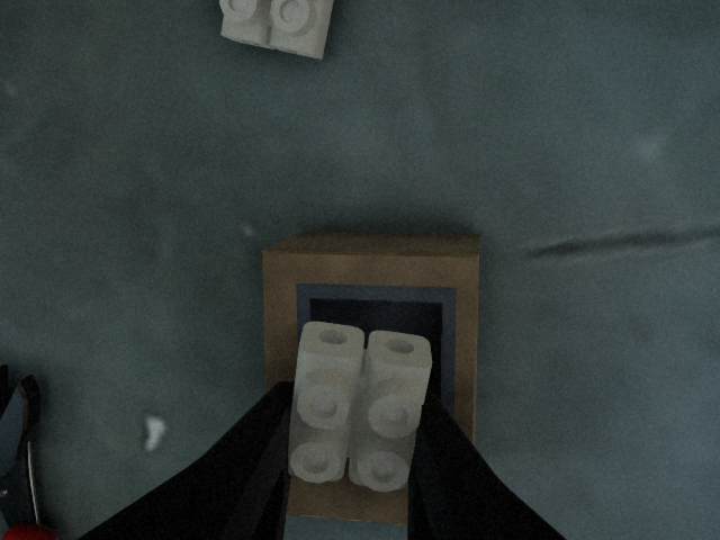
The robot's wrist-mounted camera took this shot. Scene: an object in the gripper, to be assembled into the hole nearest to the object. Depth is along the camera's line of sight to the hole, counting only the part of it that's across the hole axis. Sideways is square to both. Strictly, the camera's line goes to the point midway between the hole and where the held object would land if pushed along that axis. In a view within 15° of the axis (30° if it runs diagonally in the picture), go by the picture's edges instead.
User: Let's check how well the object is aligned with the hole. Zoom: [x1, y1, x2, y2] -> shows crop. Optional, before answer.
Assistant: [220, 160, 550, 490]
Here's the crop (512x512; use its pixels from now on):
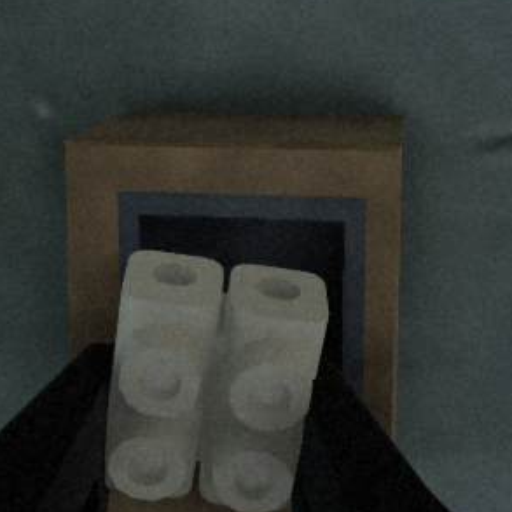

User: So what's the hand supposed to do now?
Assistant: Tilt the object's rear end 13° to the left and 8° toward the viewer, pivoting on its leading end. Twist it 10° anticlockwise, as seen from its rear end. Shift the object 1 mm to the right. Then guide it straight in.

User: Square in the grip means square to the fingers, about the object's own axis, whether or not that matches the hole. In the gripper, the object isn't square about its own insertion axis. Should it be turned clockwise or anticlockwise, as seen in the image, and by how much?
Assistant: anticlockwise, 5°

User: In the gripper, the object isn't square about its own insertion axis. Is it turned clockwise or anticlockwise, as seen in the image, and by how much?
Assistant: clockwise, 5°

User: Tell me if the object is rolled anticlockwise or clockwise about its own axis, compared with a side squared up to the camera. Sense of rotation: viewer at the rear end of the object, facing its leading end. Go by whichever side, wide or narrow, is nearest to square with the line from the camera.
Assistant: Clockwise

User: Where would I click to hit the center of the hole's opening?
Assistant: [239, 328]

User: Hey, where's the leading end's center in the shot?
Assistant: [212, 353]

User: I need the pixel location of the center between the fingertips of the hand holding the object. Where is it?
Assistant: [207, 392]

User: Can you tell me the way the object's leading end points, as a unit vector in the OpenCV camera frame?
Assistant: [0.03, -0.39, 0.92]

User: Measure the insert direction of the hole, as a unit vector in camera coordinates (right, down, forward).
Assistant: [0.18, -0.17, 0.97]

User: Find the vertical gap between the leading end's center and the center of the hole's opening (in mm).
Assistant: 9 mm

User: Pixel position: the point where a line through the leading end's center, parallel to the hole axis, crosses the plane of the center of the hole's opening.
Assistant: [226, 328]

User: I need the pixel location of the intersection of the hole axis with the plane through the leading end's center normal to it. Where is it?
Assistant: [227, 353]
